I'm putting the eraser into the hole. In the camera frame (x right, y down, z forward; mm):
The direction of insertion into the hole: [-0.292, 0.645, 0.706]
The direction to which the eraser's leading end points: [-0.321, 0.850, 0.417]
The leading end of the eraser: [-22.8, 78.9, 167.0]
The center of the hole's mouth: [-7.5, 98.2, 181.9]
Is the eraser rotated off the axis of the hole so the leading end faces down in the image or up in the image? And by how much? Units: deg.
20 degrees down

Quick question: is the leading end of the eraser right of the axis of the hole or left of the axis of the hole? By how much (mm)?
22 mm left

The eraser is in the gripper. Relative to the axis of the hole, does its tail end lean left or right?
Right

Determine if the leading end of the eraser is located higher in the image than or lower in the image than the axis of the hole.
Higher
